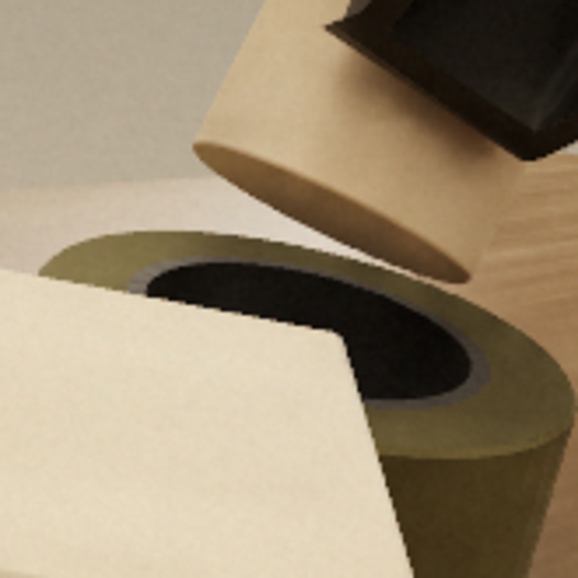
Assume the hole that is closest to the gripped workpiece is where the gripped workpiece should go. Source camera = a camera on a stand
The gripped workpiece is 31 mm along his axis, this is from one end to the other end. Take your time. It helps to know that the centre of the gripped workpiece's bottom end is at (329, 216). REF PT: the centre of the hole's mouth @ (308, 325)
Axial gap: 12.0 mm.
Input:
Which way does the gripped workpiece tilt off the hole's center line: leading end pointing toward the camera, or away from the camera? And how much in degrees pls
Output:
toward, 23 deg

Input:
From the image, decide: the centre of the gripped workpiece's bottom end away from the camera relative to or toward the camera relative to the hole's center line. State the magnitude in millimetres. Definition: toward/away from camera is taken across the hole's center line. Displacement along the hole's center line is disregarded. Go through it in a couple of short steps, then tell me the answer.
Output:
Leading end at (329, 216), hole at (308, 325)
Gap along the axis ≈ 12.0 mm
Pushed straight in, it lands at (299, 338)
Its miss has a component of 14.4 px toward the camera
Scale that way ≈ 3.53 px/mm
Offset = 14.4 / 3.53 = 4.1 mm
Final answer: toward, 4.1 mm

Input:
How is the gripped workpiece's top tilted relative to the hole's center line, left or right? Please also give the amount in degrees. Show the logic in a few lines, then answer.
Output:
Leading end at (329, 216)
10 mm back along its center line: (376, 119)
If it were straight, that would be at (354, 111)
The difference has a component of 23.8 px right
At about 11.13 px/mm, that's 23.8 / 11.13 = 2.1 mm
Its top leans asin(2.1 / 10) = 12° that way, so its leading end points left
Final answer: right, 12 deg

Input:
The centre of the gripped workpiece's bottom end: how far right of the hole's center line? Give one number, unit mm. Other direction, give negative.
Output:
-0.5
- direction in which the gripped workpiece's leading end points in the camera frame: [-0.44, 0.89, -0.10]
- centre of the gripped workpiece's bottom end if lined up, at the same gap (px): (337, 206)
